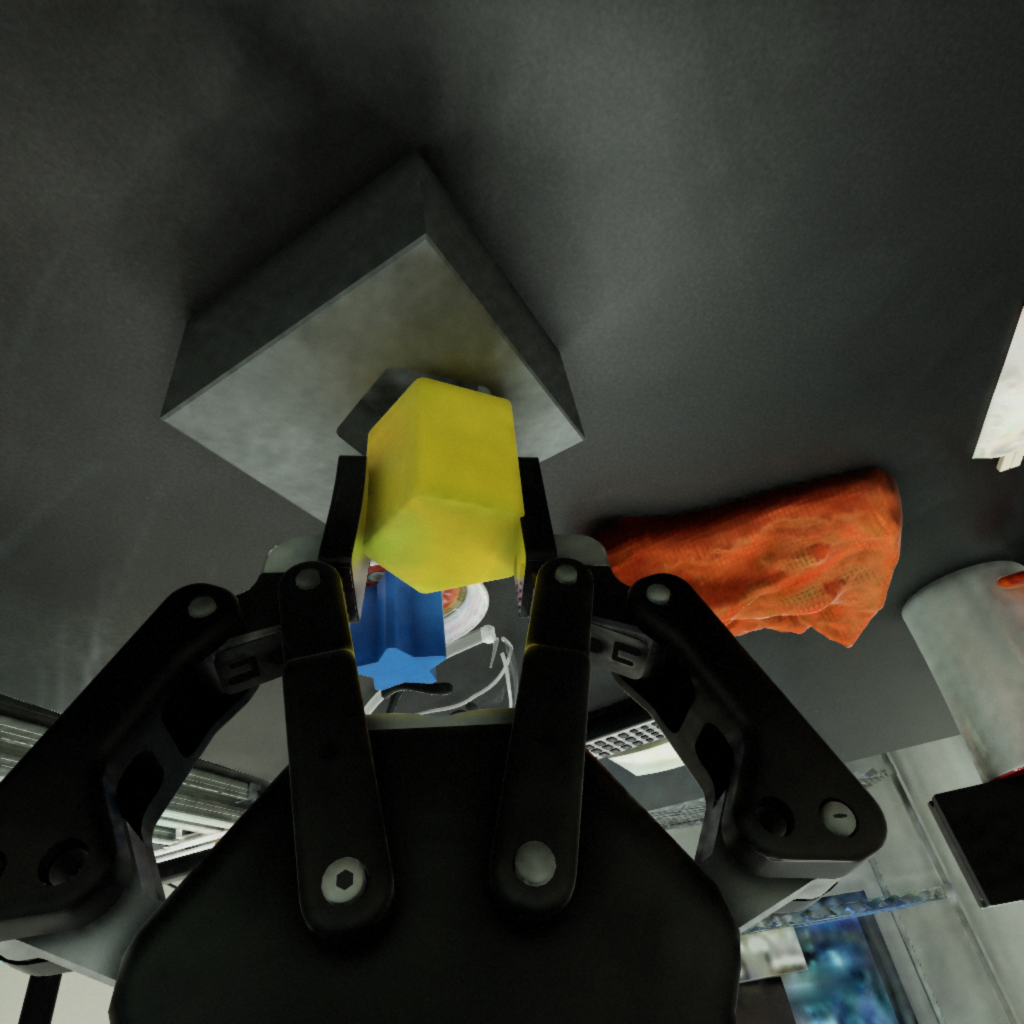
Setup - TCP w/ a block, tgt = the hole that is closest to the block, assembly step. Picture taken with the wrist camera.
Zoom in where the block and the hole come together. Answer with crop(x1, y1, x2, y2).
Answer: crop(220, 250, 600, 630)
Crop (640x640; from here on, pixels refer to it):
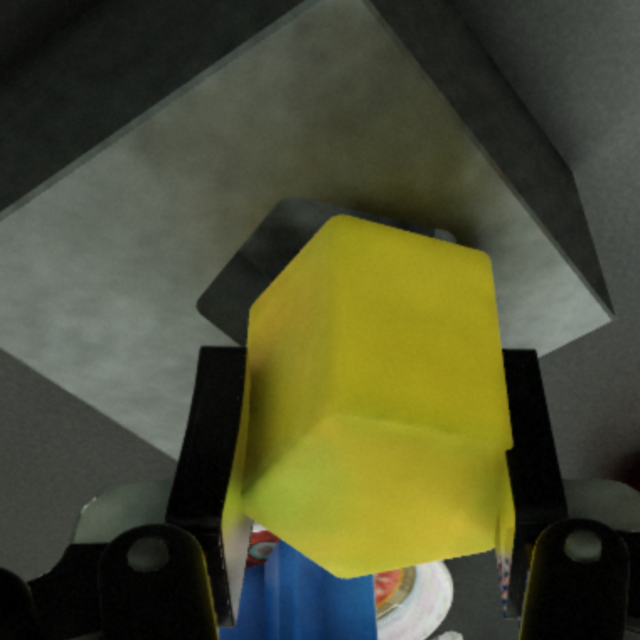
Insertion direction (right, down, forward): [-0.14, -0.78, 0.61]

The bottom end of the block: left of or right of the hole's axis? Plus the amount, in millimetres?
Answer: 6.7 mm right

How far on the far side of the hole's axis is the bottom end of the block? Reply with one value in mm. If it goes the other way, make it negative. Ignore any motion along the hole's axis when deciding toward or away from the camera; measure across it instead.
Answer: 0.5

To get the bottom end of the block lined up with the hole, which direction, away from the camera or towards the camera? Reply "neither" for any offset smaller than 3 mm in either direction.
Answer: neither
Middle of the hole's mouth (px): x=337, y=301
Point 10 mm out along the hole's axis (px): x=341, y=345
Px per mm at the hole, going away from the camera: 4.4
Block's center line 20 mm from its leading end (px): x=381, y=400
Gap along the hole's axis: 2.2 mm

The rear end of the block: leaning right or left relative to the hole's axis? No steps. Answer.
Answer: Left

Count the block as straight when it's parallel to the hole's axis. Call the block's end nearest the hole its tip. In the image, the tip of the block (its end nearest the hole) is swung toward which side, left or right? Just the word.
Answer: right
